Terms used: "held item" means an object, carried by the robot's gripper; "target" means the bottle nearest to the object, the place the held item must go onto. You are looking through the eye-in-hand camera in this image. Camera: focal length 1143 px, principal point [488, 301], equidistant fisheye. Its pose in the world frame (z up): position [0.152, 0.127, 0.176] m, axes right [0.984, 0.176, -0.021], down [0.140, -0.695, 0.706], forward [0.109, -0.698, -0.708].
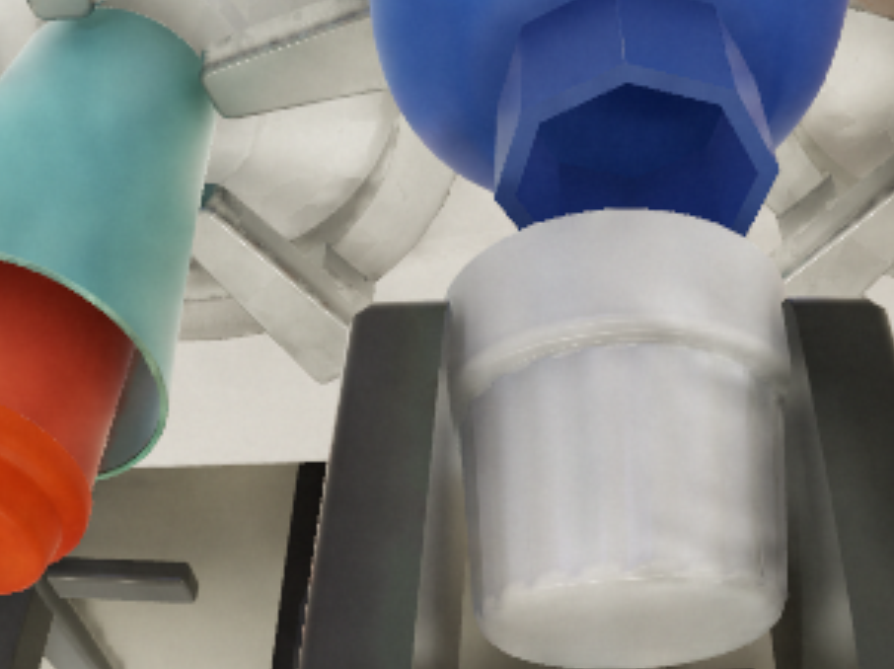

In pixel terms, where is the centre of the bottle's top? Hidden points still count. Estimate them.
[637, 185]
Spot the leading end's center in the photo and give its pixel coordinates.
[614, 314]
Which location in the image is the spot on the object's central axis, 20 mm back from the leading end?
[627, 578]
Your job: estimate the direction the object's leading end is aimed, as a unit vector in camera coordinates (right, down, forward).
[0.01, -0.82, 0.57]
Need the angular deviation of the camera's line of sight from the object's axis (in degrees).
56°
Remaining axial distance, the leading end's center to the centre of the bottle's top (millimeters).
4 mm
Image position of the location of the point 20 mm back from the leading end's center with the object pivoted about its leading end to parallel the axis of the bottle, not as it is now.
[631, 552]
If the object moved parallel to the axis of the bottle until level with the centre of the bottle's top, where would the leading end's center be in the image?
[611, 279]
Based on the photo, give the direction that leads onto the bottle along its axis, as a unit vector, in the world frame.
[0.00, 0.00, -1.00]
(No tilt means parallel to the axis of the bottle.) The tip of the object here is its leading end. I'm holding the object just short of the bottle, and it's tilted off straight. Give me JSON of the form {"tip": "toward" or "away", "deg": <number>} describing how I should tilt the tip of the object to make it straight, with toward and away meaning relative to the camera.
{"tip": "away", "deg": 10}
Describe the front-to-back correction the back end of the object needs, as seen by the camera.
Leaning toward the camera
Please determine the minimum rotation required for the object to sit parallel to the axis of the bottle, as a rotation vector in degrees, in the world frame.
[-10, -2, 0]
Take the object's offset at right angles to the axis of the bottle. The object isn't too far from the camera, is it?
Yes, it is.
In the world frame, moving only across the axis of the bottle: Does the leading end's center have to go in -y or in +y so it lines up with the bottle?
+y
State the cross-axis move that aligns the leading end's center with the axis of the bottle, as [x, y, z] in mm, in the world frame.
[-0.4, 9.0, 0.0]
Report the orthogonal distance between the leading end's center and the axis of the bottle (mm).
9 mm
